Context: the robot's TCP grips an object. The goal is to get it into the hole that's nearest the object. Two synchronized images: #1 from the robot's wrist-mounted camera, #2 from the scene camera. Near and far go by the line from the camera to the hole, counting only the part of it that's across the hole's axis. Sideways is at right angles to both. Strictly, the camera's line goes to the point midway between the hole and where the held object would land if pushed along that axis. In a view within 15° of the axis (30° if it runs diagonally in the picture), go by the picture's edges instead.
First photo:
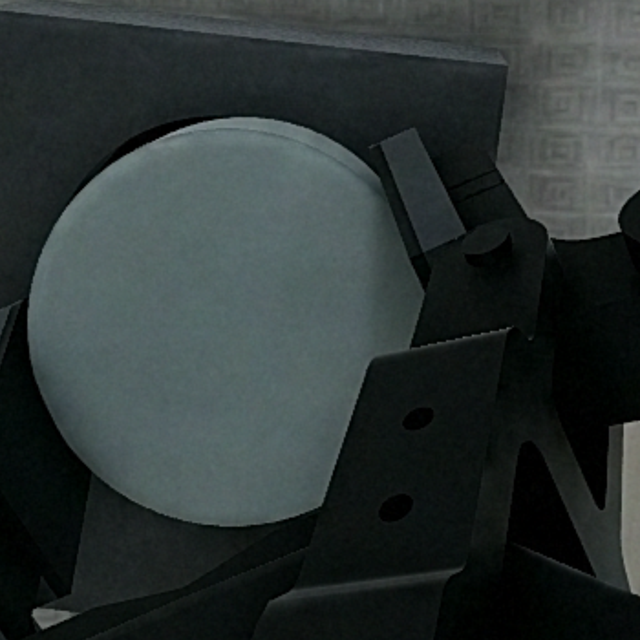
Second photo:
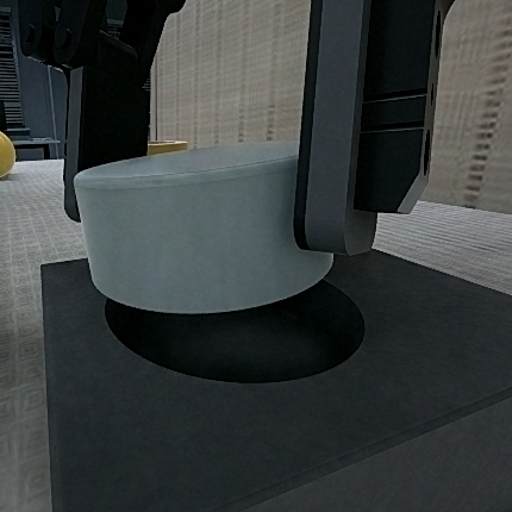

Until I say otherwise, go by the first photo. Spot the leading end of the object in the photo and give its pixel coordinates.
(246, 294)
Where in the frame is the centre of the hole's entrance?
(221, 288)
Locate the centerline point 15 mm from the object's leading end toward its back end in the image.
(235, 318)
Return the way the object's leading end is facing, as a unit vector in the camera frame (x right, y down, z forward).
[0.01, -0.10, 1.00]
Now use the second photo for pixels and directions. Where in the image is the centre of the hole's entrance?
(226, 298)
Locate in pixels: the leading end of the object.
(206, 254)
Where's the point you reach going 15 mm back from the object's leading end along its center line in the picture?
(199, 190)
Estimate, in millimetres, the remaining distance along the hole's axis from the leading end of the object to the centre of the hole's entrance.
9.0 mm
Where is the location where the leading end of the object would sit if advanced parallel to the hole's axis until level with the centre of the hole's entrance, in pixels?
(205, 291)
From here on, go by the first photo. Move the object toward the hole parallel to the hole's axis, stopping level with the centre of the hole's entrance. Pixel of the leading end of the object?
(254, 276)
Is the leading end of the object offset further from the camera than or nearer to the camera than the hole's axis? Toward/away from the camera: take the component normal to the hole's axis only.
Nearer
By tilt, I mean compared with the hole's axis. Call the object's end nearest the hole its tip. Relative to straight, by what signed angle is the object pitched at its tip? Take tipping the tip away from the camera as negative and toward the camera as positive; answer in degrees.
-5.9°
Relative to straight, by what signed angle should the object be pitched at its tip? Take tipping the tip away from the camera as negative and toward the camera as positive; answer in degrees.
+5.9°
